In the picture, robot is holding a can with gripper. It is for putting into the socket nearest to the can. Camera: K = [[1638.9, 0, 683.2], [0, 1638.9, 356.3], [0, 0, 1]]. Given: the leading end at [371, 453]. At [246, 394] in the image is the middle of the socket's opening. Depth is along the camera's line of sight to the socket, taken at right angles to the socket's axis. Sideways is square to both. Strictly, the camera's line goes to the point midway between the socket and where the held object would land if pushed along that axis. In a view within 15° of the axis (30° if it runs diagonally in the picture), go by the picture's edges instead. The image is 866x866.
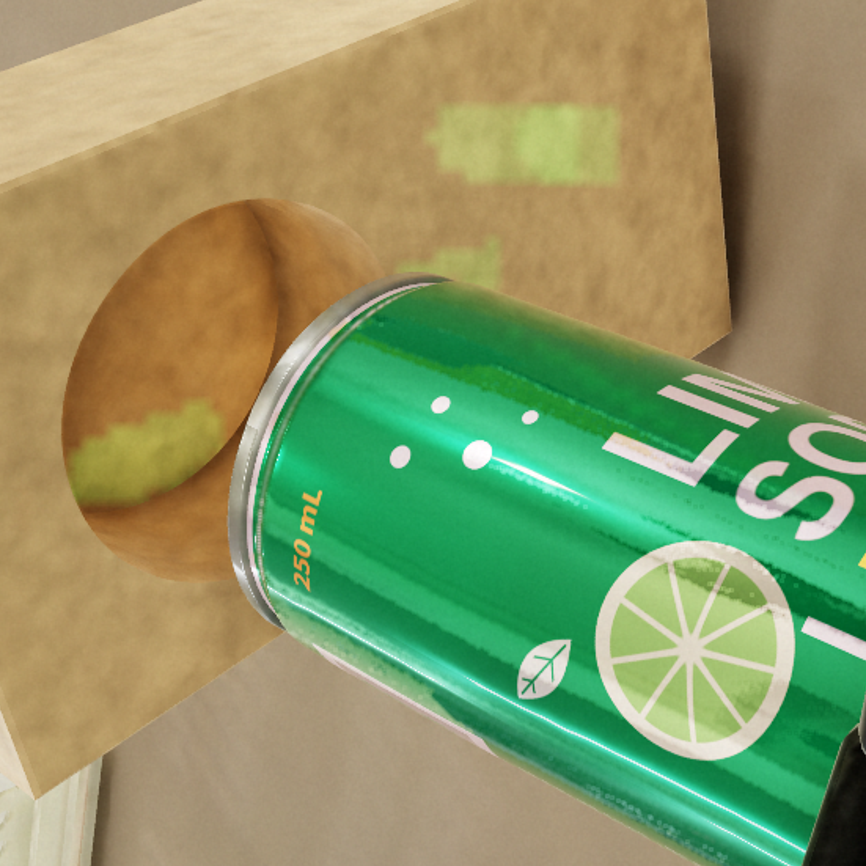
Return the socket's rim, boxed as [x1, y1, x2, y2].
[62, 200, 399, 582]

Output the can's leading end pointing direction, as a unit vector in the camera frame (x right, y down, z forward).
[-0.82, -0.31, 0.48]

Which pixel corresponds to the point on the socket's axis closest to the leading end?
[346, 440]

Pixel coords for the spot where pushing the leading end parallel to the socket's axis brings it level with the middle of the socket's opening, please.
[272, 407]

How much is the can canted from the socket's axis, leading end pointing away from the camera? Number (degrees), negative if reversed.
-8

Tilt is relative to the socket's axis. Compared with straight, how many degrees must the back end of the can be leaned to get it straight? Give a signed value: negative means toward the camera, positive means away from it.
-8°

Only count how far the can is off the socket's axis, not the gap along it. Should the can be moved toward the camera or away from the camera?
toward the camera
